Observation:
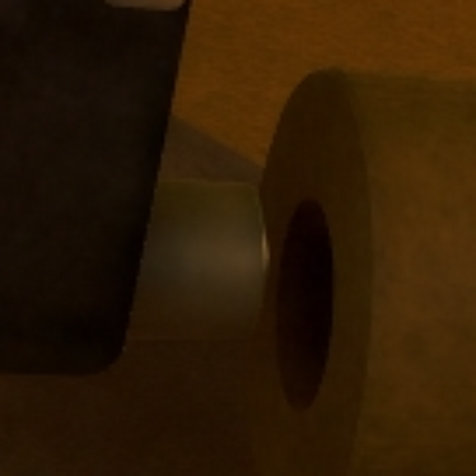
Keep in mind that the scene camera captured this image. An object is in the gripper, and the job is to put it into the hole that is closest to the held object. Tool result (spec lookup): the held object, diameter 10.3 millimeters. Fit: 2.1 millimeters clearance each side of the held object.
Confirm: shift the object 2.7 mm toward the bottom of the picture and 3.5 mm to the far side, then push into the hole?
Yes. It's already straight, so go ahead.
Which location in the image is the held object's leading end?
(263, 261)
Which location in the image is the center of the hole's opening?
(303, 304)
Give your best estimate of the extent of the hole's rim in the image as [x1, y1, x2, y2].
[275, 197, 333, 412]
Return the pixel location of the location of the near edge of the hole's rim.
(333, 306)
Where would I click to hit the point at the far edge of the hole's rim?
(275, 302)
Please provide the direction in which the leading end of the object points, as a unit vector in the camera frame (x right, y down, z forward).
[0.93, 0.04, 0.35]
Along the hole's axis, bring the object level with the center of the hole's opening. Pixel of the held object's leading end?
(319, 264)
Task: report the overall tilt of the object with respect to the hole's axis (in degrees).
2
